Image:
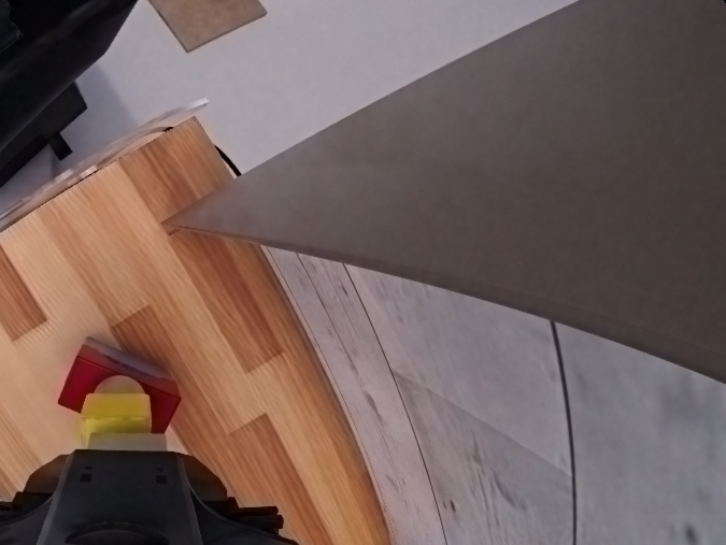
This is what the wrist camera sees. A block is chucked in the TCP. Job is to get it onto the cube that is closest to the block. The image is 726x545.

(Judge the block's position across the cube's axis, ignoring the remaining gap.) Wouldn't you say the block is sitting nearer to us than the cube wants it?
No

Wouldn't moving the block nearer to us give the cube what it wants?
Yes

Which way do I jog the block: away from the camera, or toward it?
toward

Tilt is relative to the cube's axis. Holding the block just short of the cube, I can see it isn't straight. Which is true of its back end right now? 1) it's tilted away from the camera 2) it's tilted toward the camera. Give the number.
1

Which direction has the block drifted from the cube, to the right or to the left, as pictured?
It has drifted to the right.
